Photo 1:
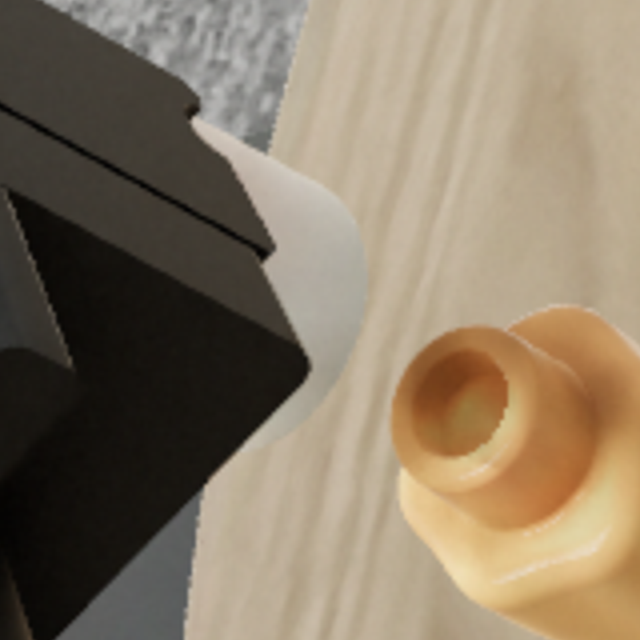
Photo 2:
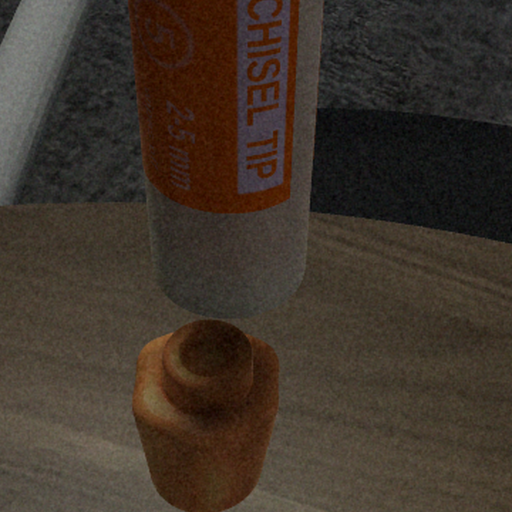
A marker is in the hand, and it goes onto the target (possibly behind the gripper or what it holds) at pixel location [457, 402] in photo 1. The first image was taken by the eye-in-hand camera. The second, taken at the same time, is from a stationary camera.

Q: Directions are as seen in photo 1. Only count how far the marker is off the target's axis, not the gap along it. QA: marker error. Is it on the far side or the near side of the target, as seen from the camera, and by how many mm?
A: Far side, 5.0 mm

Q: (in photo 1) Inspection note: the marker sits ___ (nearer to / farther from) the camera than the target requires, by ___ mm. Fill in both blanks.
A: Farther from, 5.0 mm

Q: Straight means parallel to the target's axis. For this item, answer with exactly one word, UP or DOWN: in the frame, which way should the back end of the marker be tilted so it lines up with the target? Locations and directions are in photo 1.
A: UP

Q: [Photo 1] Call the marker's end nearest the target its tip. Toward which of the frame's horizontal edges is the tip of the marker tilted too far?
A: Toward the top edge

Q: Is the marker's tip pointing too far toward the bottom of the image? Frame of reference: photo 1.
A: No

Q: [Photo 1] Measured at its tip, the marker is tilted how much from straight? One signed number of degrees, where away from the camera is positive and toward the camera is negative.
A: -2°

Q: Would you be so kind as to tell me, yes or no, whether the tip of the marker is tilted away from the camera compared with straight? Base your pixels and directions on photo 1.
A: No

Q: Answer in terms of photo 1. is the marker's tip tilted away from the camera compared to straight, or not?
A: no
